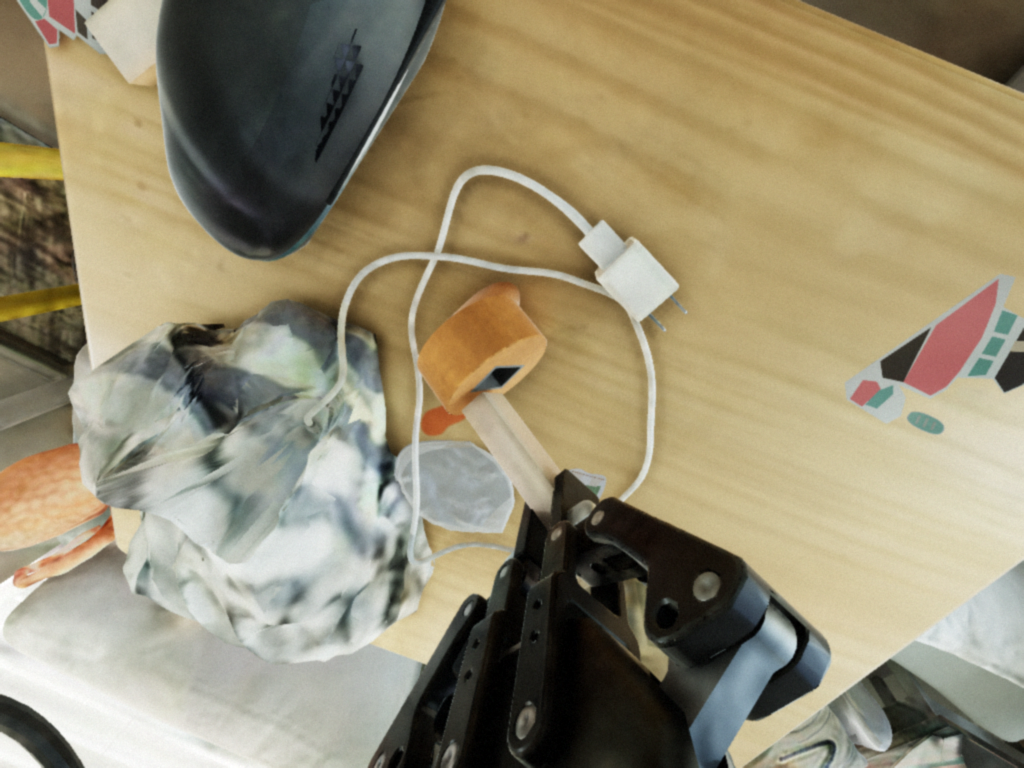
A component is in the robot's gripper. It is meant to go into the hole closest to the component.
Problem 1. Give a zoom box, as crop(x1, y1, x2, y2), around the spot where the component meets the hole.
crop(410, 330, 610, 530)
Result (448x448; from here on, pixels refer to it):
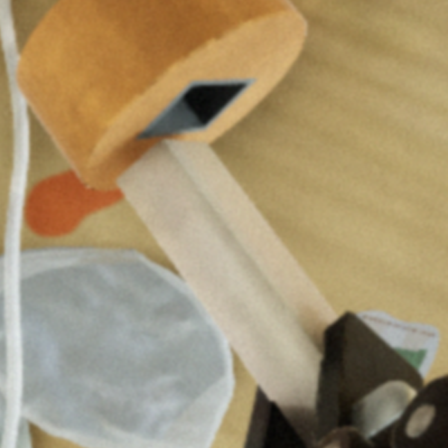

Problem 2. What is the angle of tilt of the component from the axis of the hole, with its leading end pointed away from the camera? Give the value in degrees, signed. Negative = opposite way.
0

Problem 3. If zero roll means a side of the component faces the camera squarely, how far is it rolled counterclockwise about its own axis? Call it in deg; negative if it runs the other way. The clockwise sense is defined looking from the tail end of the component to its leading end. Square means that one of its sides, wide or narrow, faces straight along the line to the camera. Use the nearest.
20

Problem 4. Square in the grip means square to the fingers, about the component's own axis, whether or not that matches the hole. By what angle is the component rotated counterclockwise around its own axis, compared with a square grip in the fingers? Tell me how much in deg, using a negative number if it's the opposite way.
-8

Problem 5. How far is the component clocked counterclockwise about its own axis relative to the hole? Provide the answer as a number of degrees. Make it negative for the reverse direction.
-9

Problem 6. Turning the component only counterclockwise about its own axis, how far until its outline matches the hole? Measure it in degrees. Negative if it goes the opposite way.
9

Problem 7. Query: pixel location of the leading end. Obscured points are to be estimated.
(162, 159)

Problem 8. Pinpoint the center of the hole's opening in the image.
(199, 107)

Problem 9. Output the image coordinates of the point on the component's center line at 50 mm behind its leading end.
(302, 352)

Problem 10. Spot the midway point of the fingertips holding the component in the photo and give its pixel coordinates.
(340, 377)

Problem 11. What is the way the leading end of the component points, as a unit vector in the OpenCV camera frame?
[-0.59, -0.76, 0.27]

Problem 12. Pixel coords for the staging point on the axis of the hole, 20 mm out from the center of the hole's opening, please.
(252, 179)

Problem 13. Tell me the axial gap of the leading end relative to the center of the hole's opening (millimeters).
5 mm

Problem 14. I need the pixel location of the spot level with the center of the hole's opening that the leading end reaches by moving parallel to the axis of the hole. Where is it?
(149, 142)

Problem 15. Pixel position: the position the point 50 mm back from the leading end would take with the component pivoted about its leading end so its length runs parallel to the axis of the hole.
(301, 352)

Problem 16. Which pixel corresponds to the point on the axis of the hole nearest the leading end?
(211, 124)
